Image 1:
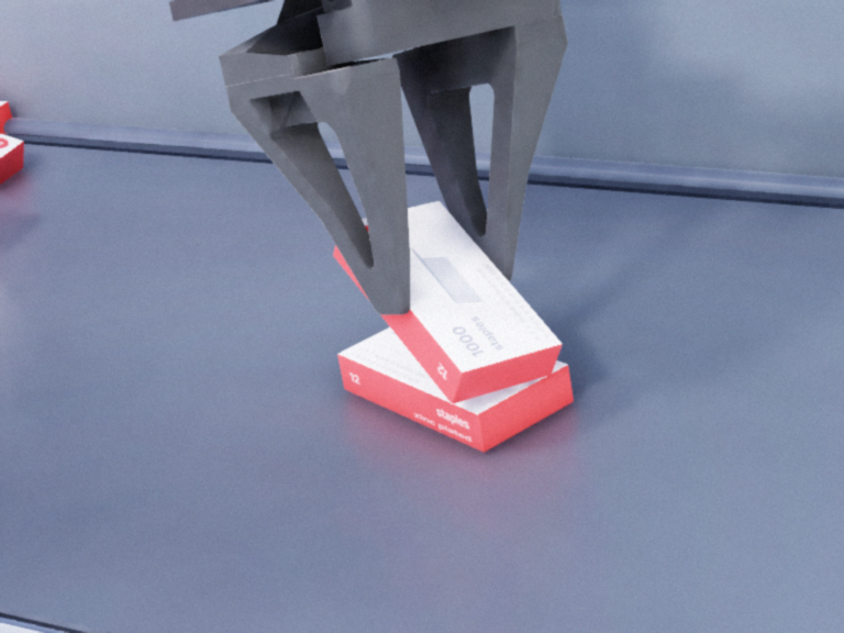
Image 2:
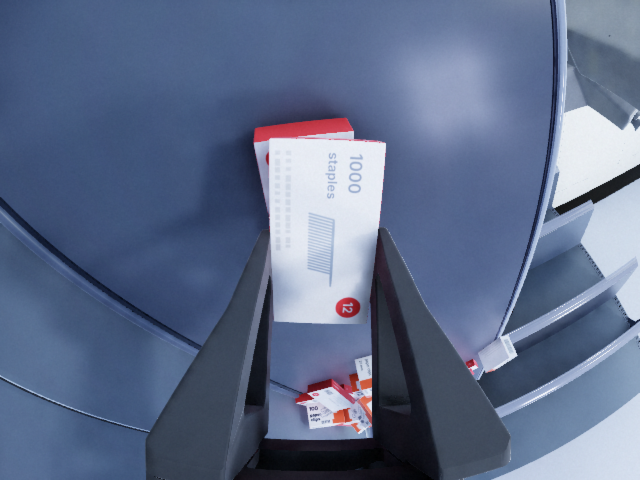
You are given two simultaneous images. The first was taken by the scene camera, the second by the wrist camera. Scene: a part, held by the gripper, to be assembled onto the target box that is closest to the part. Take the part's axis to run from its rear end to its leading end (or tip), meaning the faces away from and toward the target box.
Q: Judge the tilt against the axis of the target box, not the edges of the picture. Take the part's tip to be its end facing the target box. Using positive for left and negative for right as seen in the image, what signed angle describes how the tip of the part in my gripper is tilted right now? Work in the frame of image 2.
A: -4°
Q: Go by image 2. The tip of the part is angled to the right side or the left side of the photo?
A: It is angled to the right side.
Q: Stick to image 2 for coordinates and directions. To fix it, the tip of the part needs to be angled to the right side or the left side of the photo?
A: It needs to be angled to the left side.
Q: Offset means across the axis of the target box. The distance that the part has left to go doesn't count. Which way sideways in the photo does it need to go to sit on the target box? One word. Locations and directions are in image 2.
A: left
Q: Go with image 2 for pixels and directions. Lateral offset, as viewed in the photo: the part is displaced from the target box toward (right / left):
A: Right
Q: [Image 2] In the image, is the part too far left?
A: No
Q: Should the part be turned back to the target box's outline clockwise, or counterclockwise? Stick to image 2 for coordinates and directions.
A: counterclockwise
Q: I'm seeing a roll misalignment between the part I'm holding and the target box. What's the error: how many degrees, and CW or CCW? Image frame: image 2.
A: 6° CW
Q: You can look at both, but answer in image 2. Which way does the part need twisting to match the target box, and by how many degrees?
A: Counterclockwise, 6°
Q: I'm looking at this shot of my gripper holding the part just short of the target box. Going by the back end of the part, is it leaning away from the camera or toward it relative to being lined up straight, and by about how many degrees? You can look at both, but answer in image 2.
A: Toward the camera, 26°
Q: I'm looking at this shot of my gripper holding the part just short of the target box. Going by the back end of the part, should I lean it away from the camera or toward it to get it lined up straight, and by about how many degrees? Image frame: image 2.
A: Away from the camera, 26°
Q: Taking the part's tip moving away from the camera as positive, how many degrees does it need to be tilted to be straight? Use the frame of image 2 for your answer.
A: -26°
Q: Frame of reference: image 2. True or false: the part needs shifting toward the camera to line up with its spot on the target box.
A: False
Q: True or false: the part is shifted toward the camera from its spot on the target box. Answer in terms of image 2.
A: True
